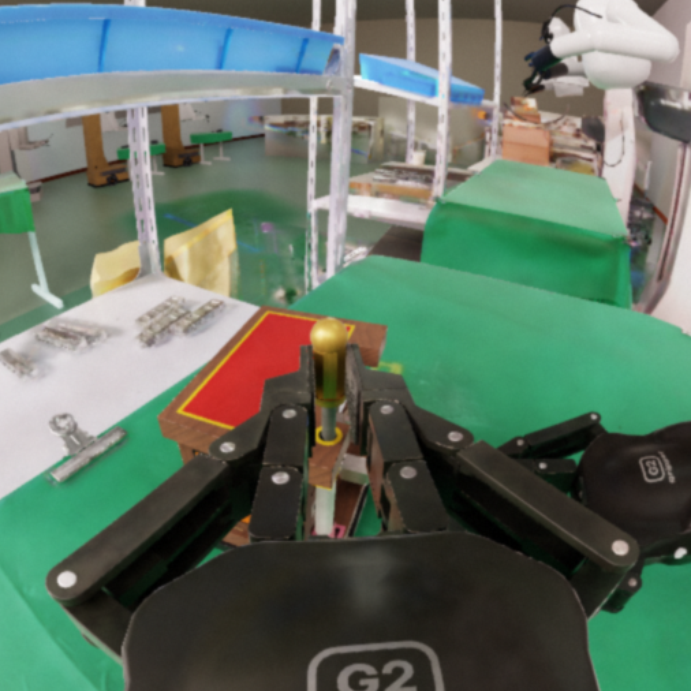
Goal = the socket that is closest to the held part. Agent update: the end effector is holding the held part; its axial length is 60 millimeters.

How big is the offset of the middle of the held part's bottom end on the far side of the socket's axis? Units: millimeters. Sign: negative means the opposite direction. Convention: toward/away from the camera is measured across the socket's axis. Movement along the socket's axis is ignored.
-4.2
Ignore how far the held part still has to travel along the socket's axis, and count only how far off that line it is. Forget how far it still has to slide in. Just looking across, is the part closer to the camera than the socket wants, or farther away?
closer
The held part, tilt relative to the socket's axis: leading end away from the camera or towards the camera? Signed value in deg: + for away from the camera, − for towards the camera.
-0.6
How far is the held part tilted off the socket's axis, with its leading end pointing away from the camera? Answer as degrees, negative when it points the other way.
-0.6
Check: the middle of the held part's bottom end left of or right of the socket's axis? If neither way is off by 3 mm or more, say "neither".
neither
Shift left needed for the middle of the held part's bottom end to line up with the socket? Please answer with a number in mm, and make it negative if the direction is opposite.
0.4
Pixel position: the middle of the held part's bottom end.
[328, 438]
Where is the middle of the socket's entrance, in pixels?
[327, 435]
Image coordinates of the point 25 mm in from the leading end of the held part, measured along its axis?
[329, 395]
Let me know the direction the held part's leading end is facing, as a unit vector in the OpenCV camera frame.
[0.04, 0.91, 0.41]
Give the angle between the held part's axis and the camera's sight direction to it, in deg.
44.8
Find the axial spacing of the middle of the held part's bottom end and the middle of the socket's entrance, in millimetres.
1.9
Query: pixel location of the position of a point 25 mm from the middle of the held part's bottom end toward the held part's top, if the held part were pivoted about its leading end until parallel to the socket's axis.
[330, 395]
